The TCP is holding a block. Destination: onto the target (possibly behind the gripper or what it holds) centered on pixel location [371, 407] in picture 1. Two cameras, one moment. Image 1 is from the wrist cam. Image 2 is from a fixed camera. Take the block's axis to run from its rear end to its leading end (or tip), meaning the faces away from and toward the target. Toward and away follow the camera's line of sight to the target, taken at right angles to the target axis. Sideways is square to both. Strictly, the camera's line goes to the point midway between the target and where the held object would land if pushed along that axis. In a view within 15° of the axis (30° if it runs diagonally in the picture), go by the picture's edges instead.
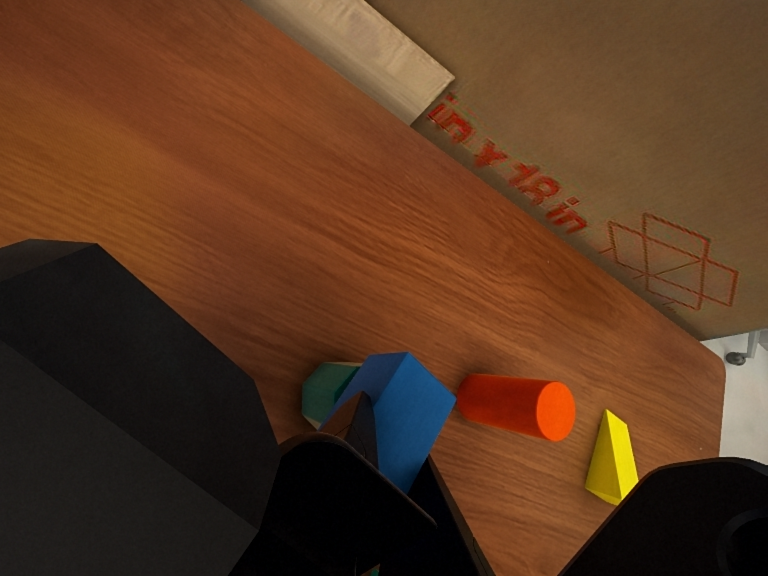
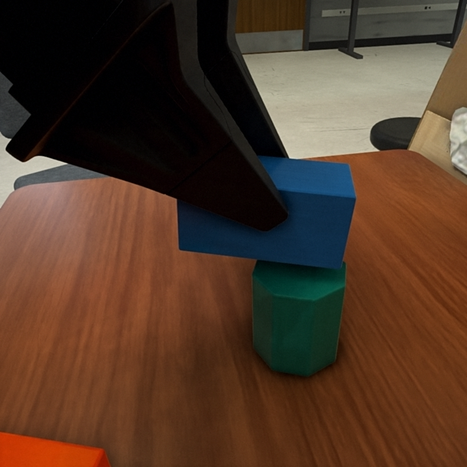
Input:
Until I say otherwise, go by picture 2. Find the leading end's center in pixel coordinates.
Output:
(261, 239)
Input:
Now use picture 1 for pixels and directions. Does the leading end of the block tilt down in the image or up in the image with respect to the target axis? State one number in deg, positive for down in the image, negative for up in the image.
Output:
4
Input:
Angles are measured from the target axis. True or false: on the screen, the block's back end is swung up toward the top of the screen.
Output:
True
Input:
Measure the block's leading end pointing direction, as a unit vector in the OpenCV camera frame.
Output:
[-0.52, 0.17, 0.83]
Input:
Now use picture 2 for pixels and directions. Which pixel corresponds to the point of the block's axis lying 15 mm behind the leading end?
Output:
(264, 206)
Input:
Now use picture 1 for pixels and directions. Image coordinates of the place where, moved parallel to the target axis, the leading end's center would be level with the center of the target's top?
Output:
(343, 432)
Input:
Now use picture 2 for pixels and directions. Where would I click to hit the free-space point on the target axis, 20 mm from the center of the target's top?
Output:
(302, 223)
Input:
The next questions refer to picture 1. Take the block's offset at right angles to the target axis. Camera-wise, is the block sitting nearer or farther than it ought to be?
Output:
nearer
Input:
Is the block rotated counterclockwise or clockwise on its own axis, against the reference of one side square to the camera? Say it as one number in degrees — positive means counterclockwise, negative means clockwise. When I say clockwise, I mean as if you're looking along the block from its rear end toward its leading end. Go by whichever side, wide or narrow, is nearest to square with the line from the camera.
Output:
-21
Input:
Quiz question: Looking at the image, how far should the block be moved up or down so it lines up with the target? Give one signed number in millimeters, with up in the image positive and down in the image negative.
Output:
+13.0 mm
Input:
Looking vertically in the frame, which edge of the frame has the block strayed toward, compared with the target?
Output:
The bottom edge
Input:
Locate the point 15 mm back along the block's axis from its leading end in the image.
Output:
(371, 441)
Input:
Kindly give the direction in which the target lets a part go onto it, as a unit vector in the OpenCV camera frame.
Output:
[-0.49, 0.11, 0.86]
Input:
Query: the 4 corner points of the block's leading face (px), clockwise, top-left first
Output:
(368, 353), (413, 395), (334, 529), (276, 488)
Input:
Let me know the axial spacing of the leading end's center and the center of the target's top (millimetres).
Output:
9.1
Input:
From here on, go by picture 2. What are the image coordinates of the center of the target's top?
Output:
(299, 268)
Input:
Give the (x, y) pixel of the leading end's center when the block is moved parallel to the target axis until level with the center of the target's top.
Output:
(261, 258)
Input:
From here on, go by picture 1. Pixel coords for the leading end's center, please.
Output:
(352, 436)
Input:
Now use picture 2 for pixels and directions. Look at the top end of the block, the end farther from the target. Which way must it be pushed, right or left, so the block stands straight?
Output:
Left
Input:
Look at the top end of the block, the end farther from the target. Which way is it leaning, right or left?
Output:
Right
